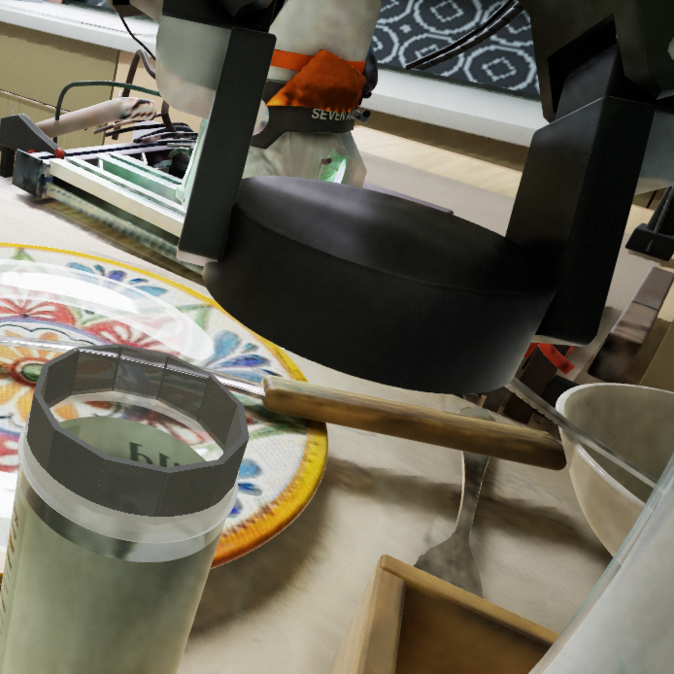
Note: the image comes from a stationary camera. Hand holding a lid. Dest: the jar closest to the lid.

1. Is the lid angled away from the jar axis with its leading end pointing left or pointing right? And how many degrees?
1° left
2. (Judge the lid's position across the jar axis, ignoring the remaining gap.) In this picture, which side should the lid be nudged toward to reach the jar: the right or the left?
It should be nudged toward the left.
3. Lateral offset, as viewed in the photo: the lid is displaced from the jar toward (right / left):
Right
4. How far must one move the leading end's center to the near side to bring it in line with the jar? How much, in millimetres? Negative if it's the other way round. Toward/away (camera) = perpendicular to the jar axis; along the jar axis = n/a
-4.5
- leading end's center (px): (349, 309)
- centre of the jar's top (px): (141, 399)
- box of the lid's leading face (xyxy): [202, 249, 514, 396]
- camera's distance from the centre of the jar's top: 14.7 cm
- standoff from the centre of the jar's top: 33.4 mm
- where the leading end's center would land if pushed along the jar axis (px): (294, 462)
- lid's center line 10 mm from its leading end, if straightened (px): (369, 256)
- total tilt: 1°
